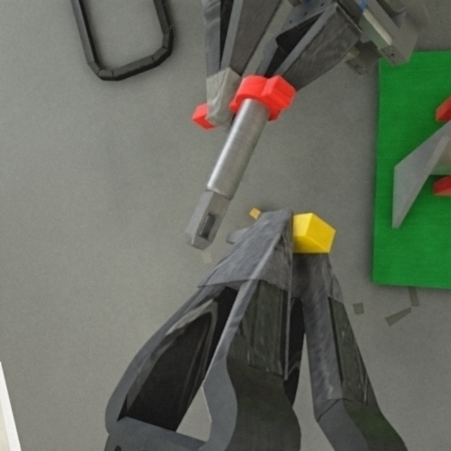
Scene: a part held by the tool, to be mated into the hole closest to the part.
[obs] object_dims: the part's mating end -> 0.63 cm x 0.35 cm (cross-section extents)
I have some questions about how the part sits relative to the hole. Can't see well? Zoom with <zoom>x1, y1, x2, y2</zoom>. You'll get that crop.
<zoom>180, 170, 280, 270</zoom>
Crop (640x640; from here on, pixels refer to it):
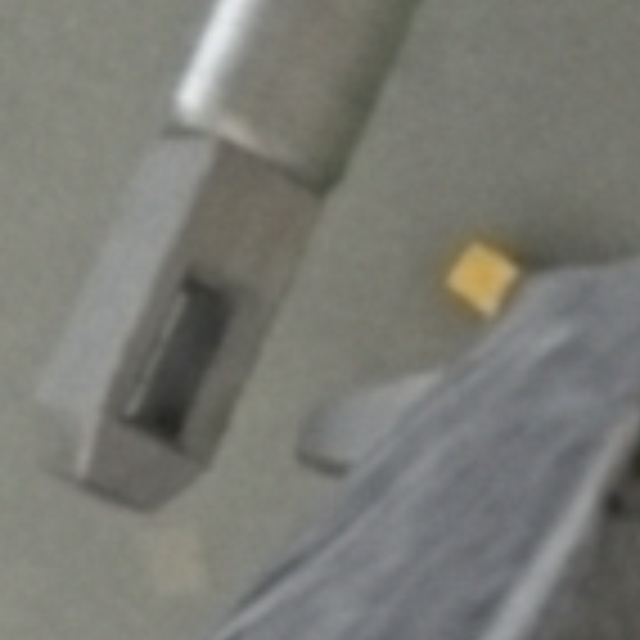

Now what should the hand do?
Swing the part's back end 8 deg toward the bottom of the picture and 3 deg to the near side, pivoting on its leading end. Move the part 3.8 mm toward the top of the picture and 8.0 mm to the near side. Then push it straight in.
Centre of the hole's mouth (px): (191, 357)
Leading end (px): (317, 439)
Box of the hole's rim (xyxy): [128, 267, 251, 446]
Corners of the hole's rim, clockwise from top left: (195, 267), (251, 300), (187, 446), (128, 415)
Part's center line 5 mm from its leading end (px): (364, 436)
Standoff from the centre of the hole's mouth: 3.2 mm
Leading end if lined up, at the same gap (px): (217, 361)
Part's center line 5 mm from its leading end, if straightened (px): (360, 447)
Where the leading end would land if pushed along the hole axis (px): (290, 434)
